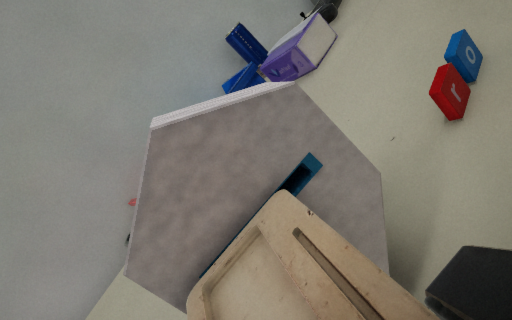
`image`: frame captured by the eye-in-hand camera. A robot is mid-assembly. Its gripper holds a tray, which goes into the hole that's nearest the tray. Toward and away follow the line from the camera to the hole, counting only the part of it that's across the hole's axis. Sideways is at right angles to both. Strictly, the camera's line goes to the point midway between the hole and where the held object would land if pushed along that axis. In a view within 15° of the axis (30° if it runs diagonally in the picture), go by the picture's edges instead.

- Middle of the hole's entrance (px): (261, 220)
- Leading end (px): (239, 245)
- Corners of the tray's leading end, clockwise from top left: (276, 190), (288, 200), (202, 300), (189, 291)
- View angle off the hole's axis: 27°
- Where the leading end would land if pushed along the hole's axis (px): (237, 240)
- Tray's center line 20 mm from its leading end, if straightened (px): (250, 269)

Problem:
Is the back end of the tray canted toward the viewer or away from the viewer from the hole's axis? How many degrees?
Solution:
1° toward

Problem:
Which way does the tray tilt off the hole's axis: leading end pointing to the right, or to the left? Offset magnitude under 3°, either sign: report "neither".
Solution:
neither

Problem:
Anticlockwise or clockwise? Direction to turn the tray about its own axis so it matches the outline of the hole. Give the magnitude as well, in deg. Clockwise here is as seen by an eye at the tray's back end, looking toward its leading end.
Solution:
1° clockwise

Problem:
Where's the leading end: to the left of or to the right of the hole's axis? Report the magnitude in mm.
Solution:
14 mm left

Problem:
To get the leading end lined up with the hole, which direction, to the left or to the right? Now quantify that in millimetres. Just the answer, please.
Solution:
14 mm right

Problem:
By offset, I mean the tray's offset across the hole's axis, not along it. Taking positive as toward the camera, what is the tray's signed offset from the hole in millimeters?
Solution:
-2 mm

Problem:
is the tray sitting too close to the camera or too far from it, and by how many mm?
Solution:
too far from the camera, 2 mm
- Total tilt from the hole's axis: 1°
